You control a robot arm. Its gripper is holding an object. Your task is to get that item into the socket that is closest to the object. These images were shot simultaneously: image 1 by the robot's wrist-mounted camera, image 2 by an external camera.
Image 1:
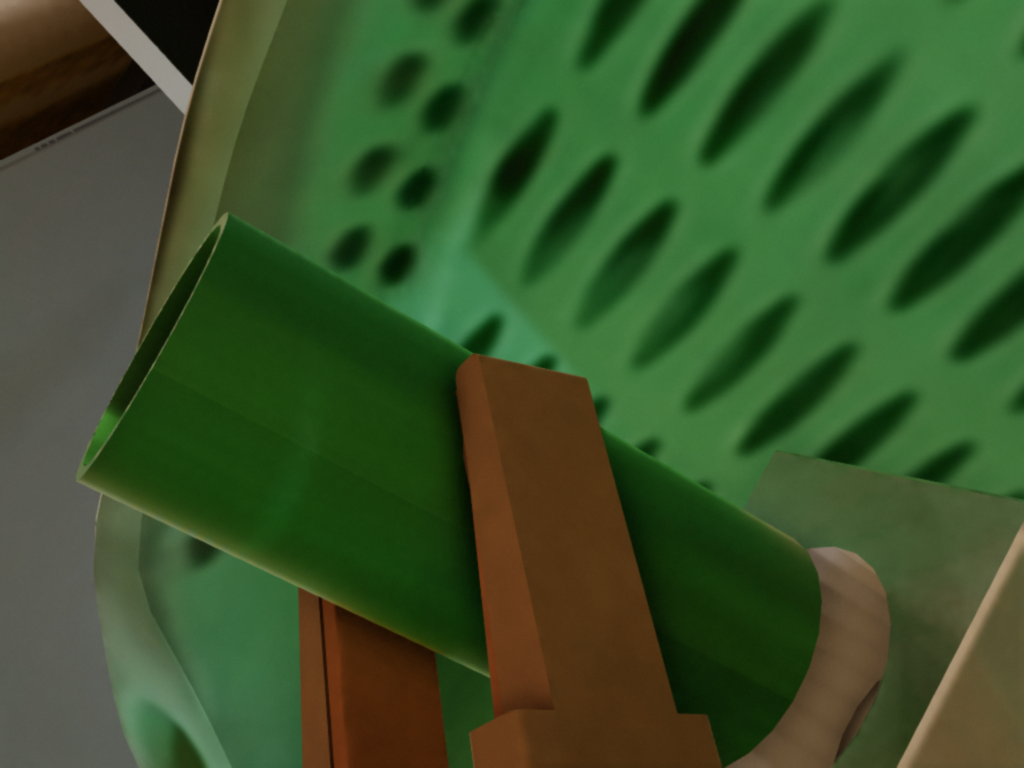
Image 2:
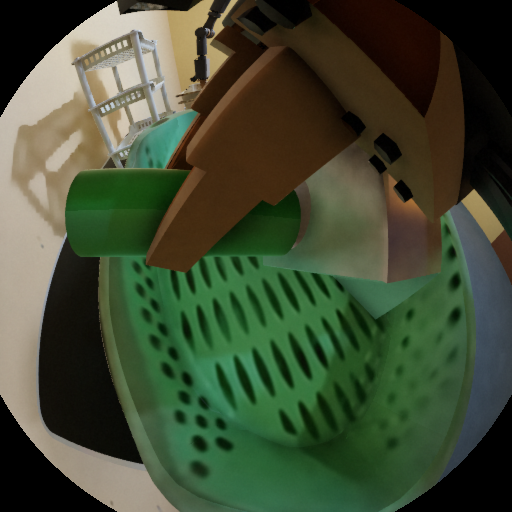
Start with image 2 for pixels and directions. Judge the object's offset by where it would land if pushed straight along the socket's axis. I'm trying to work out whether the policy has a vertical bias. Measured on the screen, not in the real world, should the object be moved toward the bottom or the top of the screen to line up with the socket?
Top

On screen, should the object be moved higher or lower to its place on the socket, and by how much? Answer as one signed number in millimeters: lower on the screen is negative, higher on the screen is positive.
+4.1 mm

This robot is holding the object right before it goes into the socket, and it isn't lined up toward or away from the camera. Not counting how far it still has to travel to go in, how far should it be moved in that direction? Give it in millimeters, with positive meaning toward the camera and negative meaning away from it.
-1.4 mm

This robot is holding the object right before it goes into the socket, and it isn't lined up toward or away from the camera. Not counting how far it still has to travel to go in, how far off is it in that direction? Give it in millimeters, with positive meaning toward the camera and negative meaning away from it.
+1.4 mm

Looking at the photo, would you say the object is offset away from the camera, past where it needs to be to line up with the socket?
No

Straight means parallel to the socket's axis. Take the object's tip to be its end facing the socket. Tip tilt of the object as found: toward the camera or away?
As found, the tip is tilted 3° away from the camera.

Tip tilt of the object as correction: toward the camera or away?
As correction, the tip should be tilted 3° toward the camera.

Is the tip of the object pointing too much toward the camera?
No
